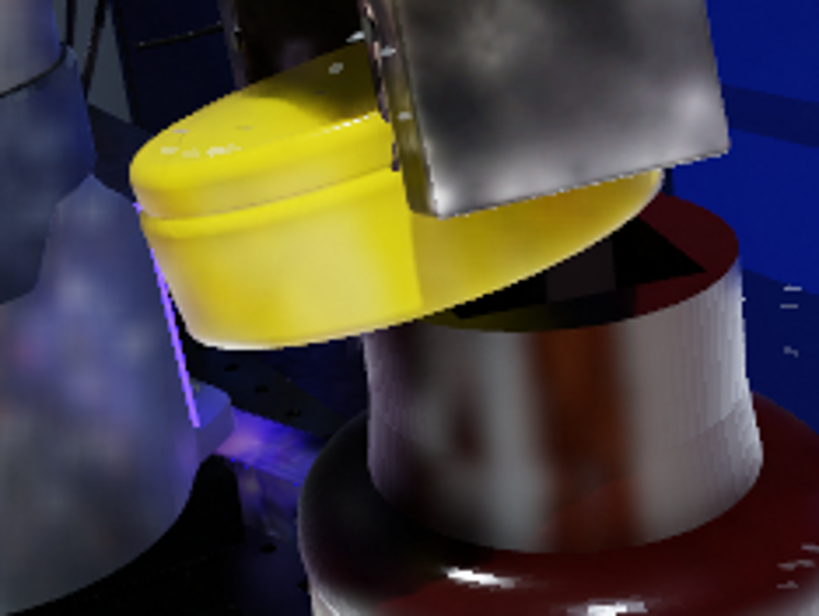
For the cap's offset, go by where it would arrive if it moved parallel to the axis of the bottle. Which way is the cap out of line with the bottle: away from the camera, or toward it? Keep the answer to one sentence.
It is out of line toward the camera.
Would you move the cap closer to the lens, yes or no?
No
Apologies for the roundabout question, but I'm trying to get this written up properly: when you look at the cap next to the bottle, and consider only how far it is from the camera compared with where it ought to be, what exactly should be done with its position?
Move it farther from the camera
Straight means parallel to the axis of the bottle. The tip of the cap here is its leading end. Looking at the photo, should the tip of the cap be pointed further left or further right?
It should be pointed further left.
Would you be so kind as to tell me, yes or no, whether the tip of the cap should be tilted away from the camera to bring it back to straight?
Yes
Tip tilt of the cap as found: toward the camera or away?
As found, the tip is tilted 7° toward the camera.
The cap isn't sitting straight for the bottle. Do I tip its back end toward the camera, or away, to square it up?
Toward
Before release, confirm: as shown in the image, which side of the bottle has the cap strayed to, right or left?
Left
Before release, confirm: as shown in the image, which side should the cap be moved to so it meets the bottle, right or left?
Right
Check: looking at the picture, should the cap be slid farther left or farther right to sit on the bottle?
Farther right
